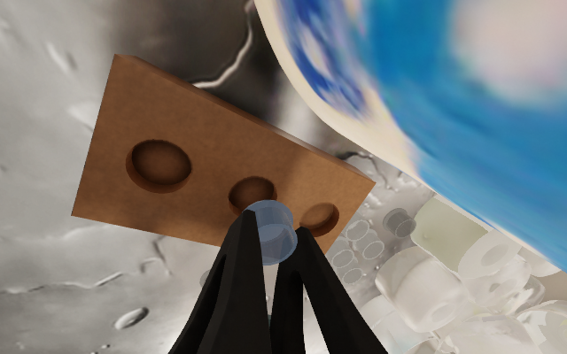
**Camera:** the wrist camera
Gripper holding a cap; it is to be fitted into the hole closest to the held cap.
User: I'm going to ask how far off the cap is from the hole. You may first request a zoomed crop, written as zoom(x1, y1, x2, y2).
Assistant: zoom(190, 110, 330, 250)
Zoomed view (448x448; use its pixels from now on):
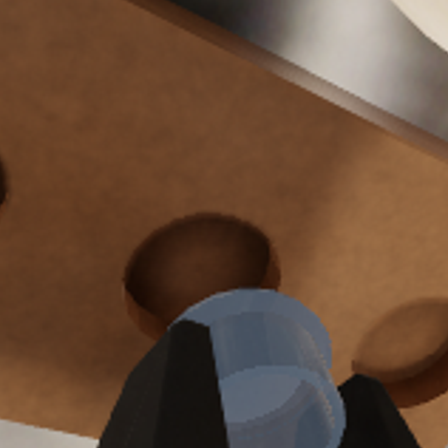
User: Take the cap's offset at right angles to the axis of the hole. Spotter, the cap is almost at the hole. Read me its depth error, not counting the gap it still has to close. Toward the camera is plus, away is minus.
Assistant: +3.2 mm
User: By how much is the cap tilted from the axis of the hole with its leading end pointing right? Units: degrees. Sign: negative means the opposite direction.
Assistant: 1
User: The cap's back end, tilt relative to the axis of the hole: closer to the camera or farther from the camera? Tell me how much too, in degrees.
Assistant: 0°
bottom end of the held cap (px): (241, 362)
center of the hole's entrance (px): (203, 284)
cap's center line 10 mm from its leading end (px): (256, 416)
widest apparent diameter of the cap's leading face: 183 px
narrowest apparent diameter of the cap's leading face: 143 px
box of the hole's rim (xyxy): [122, 213, 280, 349]
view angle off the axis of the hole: 33°
